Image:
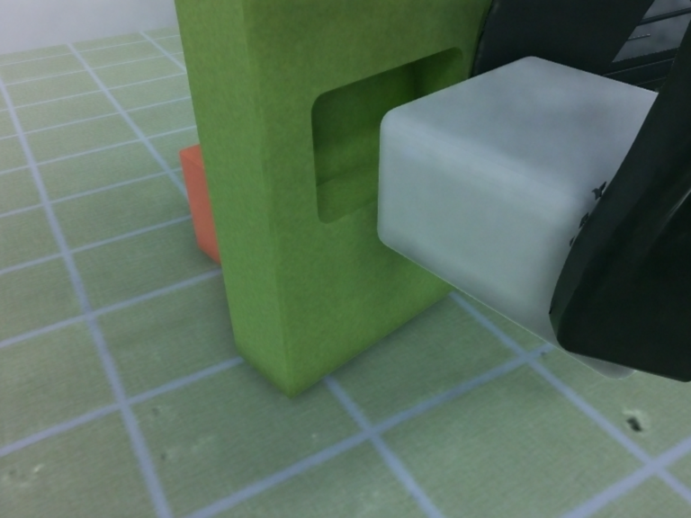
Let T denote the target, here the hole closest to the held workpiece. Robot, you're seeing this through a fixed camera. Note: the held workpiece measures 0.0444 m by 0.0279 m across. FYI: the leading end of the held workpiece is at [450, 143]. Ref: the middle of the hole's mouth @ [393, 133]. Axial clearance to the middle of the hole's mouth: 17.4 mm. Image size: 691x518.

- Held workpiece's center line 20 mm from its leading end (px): [534, 179]
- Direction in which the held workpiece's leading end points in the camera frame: [-0.67, -0.44, 0.60]
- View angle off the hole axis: 50.6 degrees
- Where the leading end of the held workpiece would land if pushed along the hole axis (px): [387, 120]
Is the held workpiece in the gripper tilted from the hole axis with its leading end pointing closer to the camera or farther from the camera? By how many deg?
0.8 degrees closer
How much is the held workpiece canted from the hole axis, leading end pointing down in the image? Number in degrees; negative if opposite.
-2.3
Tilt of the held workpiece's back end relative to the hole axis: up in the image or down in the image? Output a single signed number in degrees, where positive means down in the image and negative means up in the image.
2.3
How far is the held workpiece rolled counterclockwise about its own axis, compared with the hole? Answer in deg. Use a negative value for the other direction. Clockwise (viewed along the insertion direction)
-0.2
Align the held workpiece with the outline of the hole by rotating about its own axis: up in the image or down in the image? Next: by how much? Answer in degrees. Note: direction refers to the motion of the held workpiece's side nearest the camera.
0.2 degrees down
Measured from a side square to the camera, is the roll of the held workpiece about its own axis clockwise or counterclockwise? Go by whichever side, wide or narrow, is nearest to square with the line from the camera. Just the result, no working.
Counterclockwise
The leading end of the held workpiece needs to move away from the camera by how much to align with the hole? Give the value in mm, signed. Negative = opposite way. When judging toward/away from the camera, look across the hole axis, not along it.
3.4
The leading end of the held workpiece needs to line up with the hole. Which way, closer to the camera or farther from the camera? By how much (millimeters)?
3.4 mm farther
